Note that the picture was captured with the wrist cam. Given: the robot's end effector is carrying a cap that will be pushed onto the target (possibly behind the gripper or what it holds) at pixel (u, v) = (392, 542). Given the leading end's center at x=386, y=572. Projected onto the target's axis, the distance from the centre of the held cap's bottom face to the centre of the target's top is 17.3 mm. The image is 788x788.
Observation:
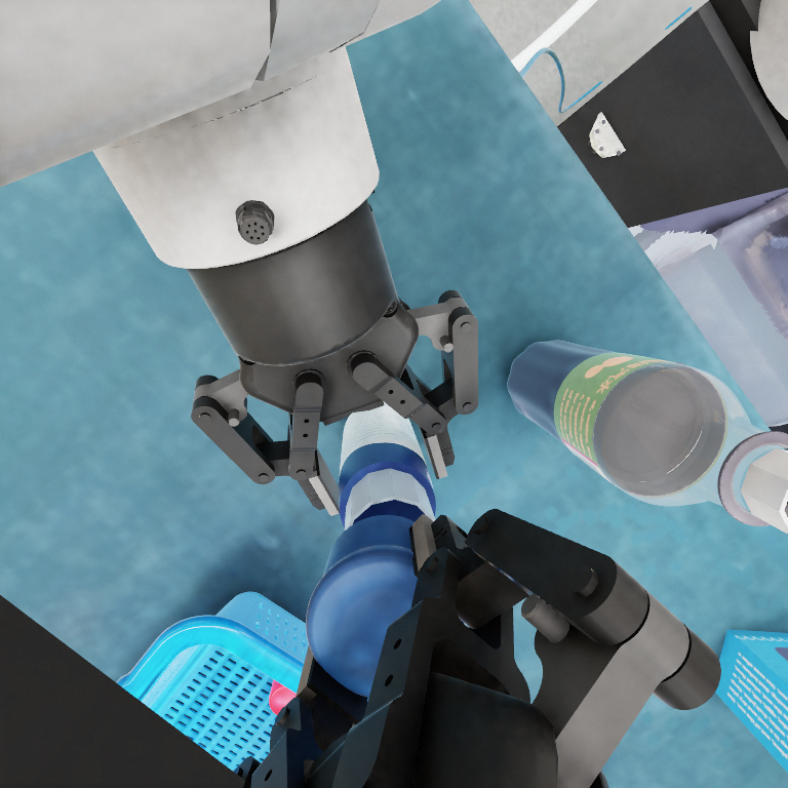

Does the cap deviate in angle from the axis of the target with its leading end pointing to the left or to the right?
right
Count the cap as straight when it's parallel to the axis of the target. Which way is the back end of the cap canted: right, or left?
It's canted left.
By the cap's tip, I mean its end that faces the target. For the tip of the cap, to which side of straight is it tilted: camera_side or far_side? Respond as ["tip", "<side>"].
["tip", "far_side"]
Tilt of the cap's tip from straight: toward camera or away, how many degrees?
Away, 2.9°
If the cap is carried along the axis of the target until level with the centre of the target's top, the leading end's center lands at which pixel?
x=384, y=550
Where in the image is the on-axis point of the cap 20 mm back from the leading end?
x=385, y=600
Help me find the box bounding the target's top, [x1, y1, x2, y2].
[345, 497, 439, 585]
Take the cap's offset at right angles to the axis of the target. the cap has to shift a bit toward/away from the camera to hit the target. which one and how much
toward, 3.1 mm
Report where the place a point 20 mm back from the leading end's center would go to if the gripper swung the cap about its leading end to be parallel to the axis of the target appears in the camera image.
x=389, y=602
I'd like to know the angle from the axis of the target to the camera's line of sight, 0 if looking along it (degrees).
26.7 deg
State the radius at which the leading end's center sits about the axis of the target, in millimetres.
4.9 mm
